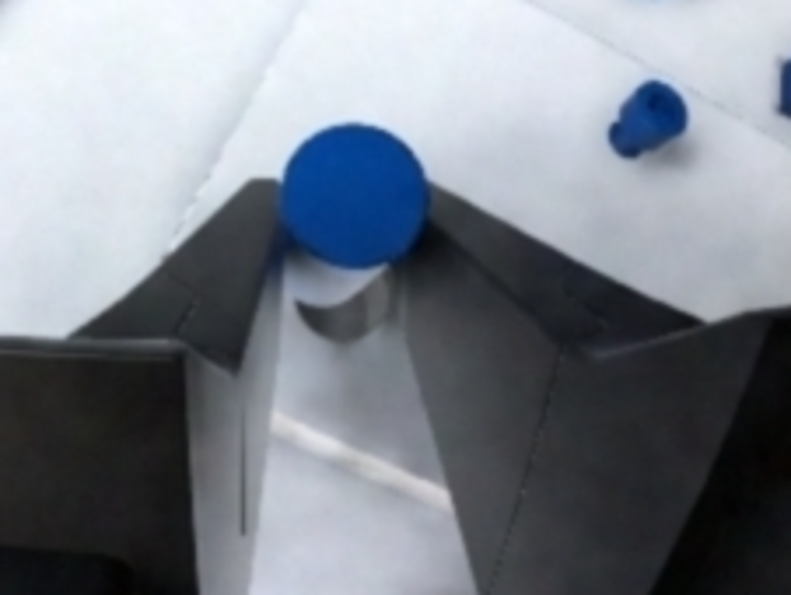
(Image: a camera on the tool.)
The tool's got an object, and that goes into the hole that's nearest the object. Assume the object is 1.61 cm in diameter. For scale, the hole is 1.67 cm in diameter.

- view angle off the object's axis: 9°
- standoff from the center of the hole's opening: 10.1 mm
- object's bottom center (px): (321, 258)
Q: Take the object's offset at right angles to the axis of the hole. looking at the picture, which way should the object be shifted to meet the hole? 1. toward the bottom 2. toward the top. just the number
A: 1
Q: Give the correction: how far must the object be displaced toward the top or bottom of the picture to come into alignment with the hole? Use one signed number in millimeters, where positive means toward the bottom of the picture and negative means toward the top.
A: +3.5 mm
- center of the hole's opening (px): (342, 294)
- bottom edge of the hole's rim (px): (343, 341)
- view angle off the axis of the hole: 19°
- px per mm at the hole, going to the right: 5.5
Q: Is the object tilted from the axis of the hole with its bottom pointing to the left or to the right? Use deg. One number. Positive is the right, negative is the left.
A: 8
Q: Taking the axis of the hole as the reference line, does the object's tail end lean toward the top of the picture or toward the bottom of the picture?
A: down
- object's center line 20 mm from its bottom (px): (332, 239)
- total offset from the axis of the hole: 6.7 mm
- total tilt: 12°
